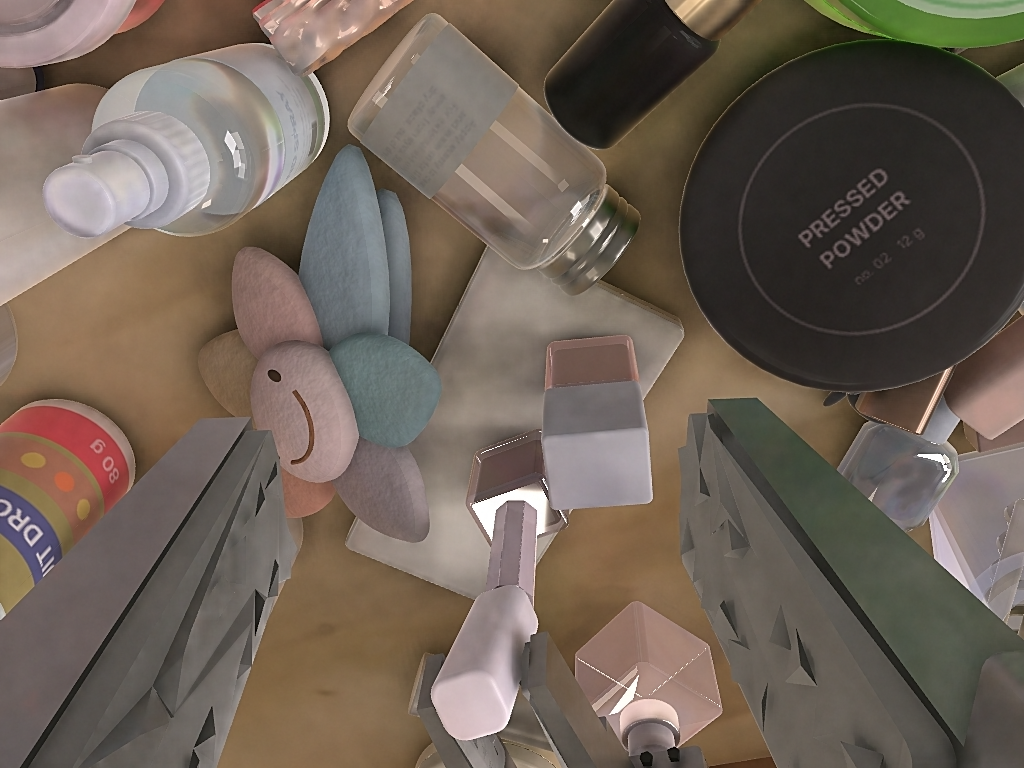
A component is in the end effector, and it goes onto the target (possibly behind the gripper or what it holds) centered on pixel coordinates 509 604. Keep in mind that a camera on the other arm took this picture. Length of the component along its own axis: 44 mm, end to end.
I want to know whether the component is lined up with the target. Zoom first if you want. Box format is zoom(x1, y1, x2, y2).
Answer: zoom(400, 468, 700, 768)
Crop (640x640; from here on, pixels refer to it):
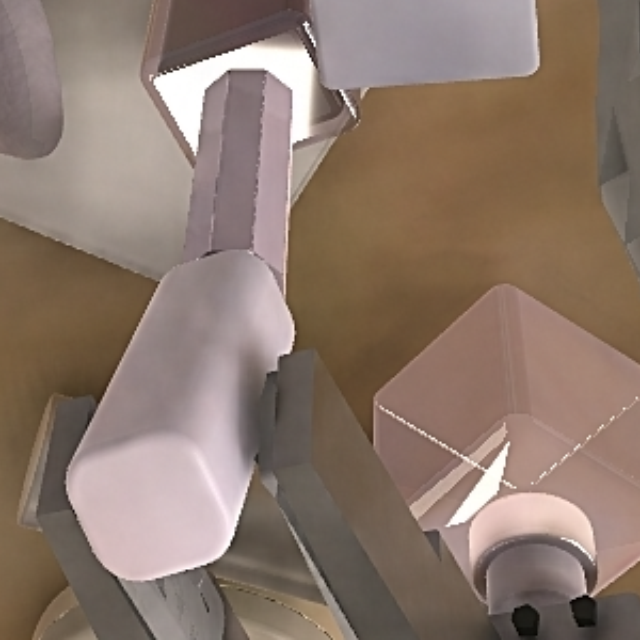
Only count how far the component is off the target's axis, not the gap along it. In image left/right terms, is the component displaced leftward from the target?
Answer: Yes
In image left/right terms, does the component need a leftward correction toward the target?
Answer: No
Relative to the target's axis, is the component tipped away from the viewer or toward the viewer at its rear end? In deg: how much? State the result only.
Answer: 15° toward
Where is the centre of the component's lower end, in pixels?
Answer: (226, 312)
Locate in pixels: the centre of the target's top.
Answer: (232, 290)
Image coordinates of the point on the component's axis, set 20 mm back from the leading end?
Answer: (193, 393)
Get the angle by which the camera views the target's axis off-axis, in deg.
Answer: 43
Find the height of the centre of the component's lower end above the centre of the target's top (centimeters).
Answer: 0.4
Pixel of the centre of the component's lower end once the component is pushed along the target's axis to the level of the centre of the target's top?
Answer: (228, 290)
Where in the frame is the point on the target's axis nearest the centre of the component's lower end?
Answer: (230, 313)
